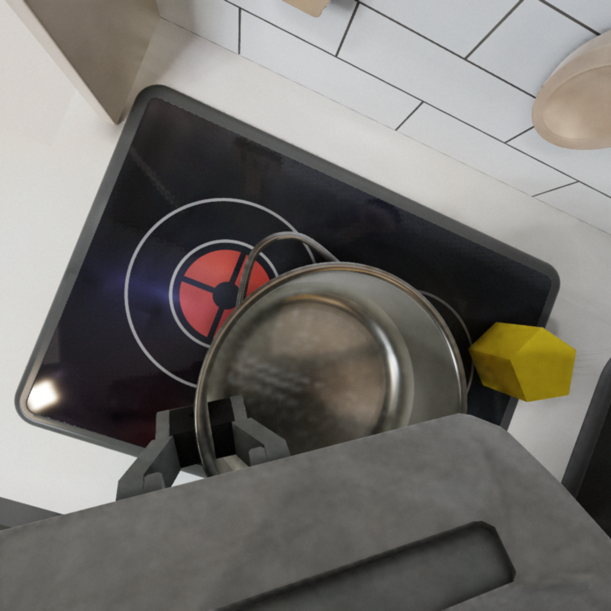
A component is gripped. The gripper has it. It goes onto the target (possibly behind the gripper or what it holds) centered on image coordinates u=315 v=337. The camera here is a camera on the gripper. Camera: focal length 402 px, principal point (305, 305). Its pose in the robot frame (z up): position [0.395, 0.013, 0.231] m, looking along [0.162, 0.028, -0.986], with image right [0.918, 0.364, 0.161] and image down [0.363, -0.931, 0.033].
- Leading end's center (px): (309, 385)
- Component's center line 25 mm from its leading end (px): (323, 393)
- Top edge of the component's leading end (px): (307, 297)
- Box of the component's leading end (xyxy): [219, 297, 389, 475]
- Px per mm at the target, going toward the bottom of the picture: 1.7
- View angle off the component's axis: 18 deg
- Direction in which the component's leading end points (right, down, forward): [-0.26, 0.04, 0.96]
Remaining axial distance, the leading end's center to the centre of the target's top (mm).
Unclear from nearly end-on: probably 0 to 18 mm. A side view would settle it.
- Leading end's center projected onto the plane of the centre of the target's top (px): (305, 381)
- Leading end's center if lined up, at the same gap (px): (319, 340)
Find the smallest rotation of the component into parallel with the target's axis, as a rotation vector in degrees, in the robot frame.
[6, -4, 0]
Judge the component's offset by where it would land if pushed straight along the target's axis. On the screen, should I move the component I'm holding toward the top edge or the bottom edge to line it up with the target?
top
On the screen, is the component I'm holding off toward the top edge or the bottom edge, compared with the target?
bottom
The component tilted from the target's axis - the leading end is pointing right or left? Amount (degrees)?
6 deg left
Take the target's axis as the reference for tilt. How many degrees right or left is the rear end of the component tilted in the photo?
6° right.
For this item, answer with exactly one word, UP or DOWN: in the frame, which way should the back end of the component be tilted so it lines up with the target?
DOWN
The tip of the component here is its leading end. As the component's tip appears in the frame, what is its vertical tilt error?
Tip tilted down
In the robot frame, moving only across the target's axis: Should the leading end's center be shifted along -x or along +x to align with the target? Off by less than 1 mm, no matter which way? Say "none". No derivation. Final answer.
-x
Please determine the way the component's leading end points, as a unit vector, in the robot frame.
[-0.07, -0.10, -0.99]
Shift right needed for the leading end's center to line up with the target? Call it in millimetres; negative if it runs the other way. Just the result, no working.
6
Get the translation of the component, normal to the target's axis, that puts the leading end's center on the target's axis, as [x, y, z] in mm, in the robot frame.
[-3.7, 25.3, 0.0]
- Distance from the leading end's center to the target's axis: 26 mm
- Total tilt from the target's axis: 7 deg
